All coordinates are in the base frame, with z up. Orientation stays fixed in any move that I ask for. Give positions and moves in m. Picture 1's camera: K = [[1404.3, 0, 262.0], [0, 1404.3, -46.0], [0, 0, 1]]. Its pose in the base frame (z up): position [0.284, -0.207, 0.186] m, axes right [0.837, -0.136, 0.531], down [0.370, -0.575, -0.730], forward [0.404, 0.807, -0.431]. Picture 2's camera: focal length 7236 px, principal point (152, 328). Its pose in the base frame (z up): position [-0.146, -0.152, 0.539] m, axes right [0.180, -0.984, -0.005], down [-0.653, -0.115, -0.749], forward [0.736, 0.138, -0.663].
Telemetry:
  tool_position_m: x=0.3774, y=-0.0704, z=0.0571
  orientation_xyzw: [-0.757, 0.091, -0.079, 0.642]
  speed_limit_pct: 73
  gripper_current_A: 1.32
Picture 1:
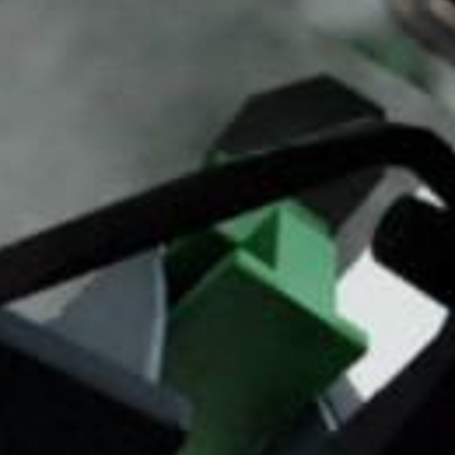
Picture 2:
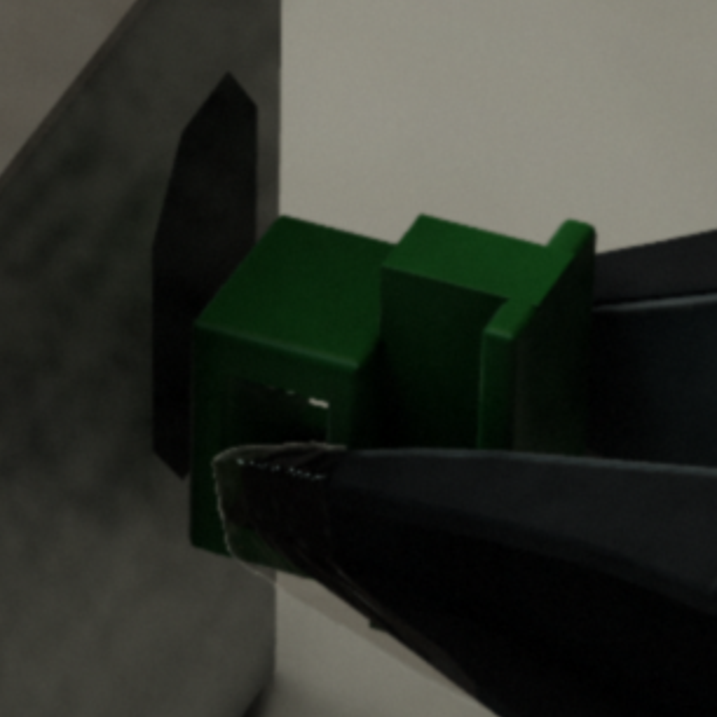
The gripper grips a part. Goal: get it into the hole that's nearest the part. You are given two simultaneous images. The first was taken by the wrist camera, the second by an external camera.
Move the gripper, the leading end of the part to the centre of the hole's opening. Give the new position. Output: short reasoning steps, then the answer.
Now at x=0.3774, y=-0.0704, z=0.0571
Move by x=0.0042, y=0.0033, z=0.0091
x: 0.3774 + 0.0042 = 0.3816
y: -0.0704 + 0.0033 = -0.0671
z: 0.0571 + 0.0091 = 0.0662
Final answer: x=0.3816, y=-0.0671, z=0.0662

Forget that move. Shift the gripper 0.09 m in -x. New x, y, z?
x=0.2874, y=-0.0704, z=0.0571
